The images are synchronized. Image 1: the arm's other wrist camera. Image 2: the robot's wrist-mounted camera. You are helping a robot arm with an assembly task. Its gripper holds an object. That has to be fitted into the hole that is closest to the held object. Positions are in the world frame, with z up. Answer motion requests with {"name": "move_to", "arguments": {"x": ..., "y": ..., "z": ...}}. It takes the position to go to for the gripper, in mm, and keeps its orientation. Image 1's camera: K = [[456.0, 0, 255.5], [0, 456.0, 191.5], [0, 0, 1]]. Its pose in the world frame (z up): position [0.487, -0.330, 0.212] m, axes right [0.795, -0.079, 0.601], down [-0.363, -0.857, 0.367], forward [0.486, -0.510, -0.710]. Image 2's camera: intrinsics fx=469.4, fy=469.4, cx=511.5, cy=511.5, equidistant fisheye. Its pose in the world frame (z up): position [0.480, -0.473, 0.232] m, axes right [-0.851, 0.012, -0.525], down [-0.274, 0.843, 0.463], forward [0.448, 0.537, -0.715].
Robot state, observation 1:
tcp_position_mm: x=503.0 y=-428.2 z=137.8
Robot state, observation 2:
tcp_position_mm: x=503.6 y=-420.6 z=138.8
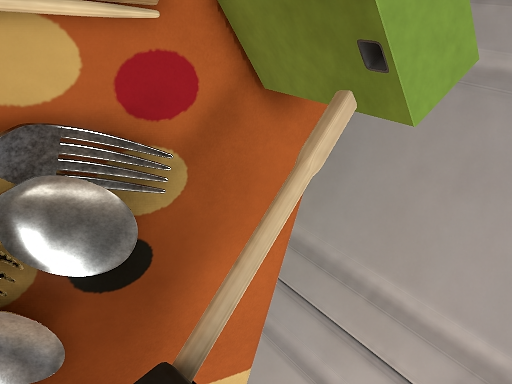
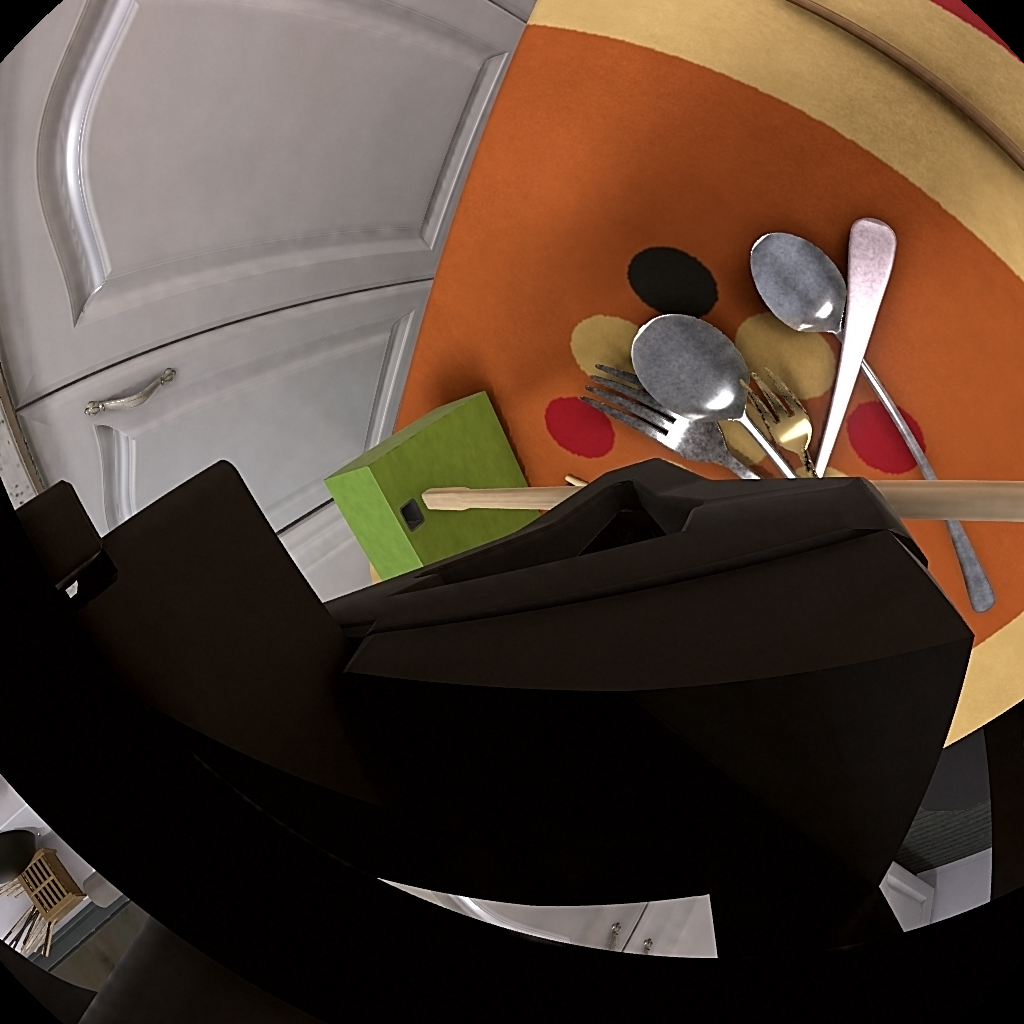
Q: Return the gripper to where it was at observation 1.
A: {"name": "move_to", "arguments": {"x": 503.0, "y": -428.2, "z": 137.8}}
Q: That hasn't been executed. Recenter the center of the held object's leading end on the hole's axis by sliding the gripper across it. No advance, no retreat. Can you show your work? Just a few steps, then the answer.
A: Now at x=503.6 y=-420.6 z=138.8
Move by x=-2.3 y=5.0 z=0.6
x: 503.6 - 2.3 = 501.3
y: -420.6 + 5.0 = -415.6
z: 138.8 + 0.6 = 139.4
=> {"name": "move_to", "arguments": {"x": 501.3, "y": -415.6, "z": 139.4}}
